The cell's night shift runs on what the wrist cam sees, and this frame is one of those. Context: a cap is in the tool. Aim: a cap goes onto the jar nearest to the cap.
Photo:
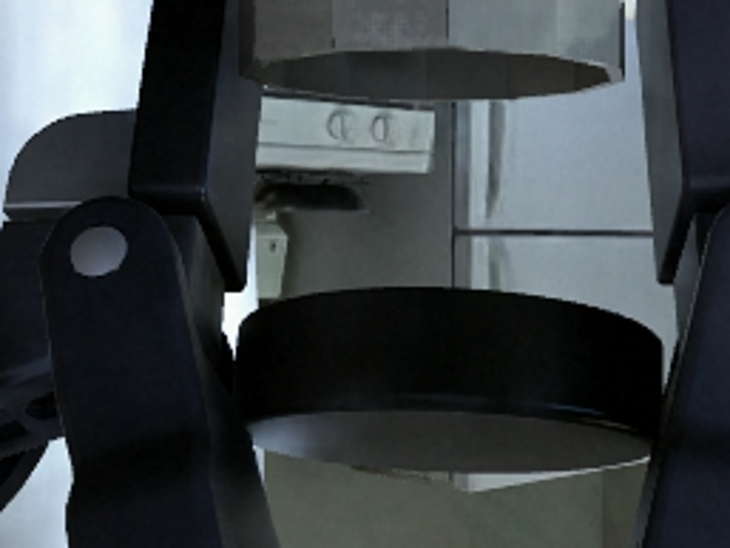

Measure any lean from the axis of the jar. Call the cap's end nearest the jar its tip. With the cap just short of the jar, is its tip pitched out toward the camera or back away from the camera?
Back away from the camera
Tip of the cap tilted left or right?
Right
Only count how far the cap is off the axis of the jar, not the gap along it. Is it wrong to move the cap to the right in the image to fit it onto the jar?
Yes
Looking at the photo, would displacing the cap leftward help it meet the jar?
Yes
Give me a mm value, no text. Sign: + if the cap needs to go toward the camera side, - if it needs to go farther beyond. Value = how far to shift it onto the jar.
5.4
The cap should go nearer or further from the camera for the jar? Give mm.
Nearer, 5.4 mm.
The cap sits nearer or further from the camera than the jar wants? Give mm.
Further, 5.4 mm.
